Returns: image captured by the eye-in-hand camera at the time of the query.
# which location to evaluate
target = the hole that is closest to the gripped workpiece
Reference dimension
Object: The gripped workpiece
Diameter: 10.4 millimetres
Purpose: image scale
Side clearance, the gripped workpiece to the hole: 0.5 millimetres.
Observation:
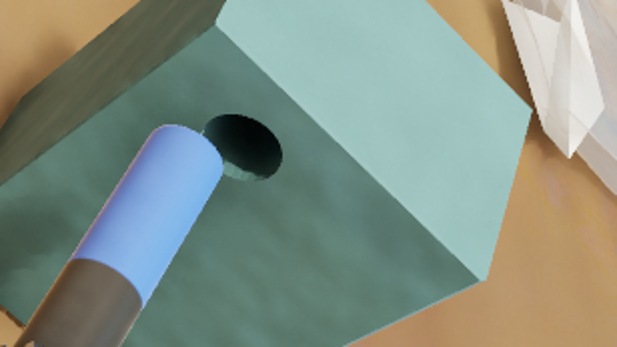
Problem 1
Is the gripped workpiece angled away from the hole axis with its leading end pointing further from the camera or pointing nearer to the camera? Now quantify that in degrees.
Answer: nearer, 8 degrees
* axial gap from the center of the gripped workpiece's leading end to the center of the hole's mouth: 7.9 mm

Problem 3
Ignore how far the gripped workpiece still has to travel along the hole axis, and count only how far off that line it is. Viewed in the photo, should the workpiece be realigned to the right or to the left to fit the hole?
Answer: Right

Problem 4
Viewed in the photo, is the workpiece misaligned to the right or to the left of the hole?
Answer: Left

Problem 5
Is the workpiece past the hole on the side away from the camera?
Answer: No

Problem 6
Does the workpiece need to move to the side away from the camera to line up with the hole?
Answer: Yes

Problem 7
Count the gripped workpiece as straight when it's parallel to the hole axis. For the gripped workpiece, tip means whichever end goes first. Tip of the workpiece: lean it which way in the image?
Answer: Left

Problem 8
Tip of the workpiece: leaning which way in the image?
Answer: Right
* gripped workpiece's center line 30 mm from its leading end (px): [80, 324]
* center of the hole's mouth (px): [241, 148]
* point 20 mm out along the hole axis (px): [192, 249]
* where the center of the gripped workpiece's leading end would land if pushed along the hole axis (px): [210, 110]
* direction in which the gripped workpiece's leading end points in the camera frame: [0.45, -0.69, 0.57]
